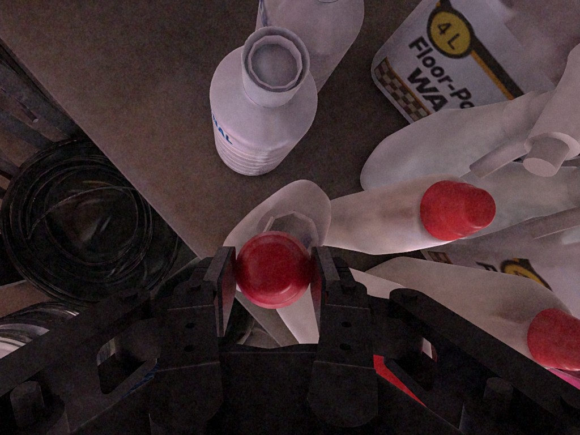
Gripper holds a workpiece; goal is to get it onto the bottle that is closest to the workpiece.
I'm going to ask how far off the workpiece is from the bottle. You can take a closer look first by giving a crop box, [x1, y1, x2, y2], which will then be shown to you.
[160, 180, 370, 390]
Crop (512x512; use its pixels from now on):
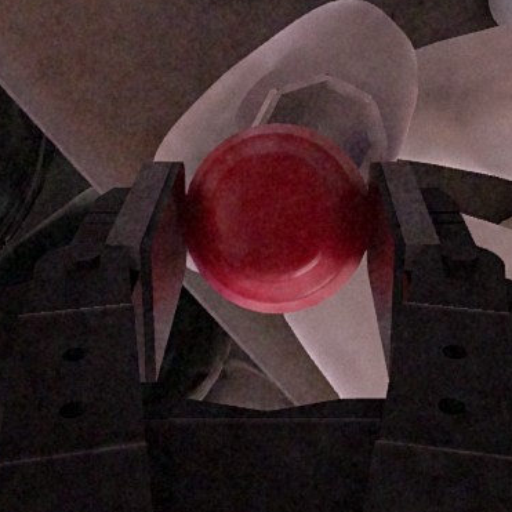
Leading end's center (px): [277, 217]
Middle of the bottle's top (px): [321, 142]
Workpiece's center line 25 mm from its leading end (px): [272, 216]
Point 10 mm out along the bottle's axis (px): [330, 143]
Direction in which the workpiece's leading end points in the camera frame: [-0.01, 0.14, 0.99]
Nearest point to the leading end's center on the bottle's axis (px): [334, 144]
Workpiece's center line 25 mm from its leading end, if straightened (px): [298, 235]
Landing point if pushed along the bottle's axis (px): [269, 209]
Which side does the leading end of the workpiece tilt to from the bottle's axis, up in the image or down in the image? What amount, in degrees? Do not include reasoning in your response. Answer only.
Down, 7°
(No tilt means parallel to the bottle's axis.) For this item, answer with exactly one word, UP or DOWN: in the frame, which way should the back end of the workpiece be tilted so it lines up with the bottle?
DOWN
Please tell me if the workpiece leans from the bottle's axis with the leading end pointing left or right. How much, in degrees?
Right, 9°
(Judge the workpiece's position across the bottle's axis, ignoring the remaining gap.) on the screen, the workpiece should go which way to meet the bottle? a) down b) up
b
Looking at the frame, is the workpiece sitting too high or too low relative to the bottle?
Too low
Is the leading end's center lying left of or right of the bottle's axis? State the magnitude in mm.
Left, 10.7 mm
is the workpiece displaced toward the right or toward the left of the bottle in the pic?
toward the left
